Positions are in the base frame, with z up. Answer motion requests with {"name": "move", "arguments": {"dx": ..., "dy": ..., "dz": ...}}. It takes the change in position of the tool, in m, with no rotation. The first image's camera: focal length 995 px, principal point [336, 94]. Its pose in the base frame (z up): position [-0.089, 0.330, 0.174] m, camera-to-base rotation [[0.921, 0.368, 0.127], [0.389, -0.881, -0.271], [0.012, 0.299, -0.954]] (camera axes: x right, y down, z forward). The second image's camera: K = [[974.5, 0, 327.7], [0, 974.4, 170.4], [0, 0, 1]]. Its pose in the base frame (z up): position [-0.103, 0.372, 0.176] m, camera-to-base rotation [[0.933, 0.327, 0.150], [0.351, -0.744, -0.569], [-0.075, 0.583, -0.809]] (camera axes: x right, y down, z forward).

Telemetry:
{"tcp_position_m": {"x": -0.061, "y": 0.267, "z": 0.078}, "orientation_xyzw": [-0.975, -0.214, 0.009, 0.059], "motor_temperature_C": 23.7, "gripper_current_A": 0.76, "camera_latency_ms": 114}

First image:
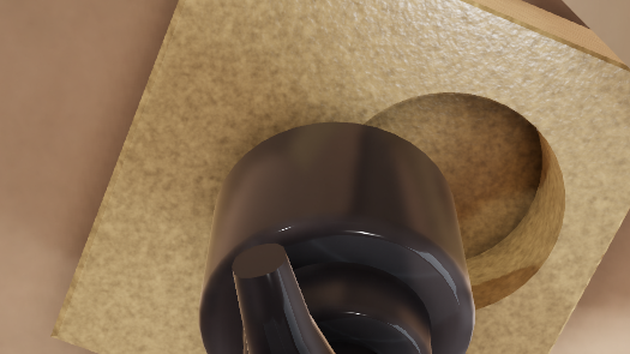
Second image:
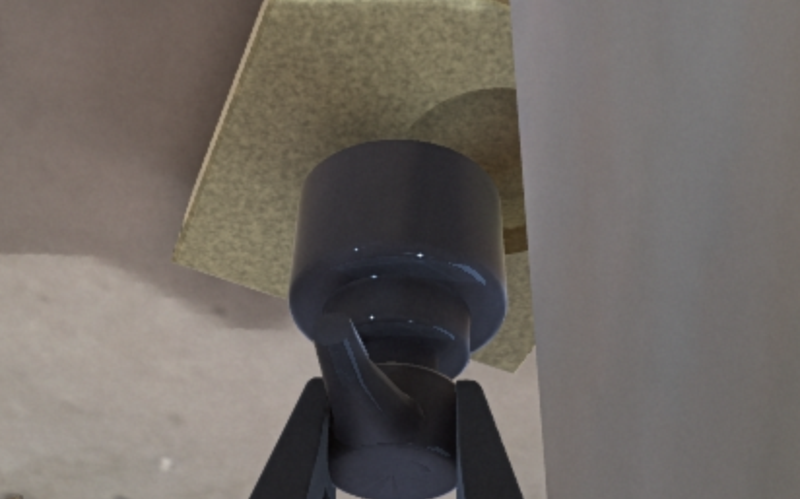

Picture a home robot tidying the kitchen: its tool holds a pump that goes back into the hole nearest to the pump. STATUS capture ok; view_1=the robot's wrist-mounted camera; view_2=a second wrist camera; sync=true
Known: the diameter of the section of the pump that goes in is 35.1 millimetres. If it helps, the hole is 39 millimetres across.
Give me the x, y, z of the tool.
{"x": -0.061, "y": 0.267, "z": 0.078}
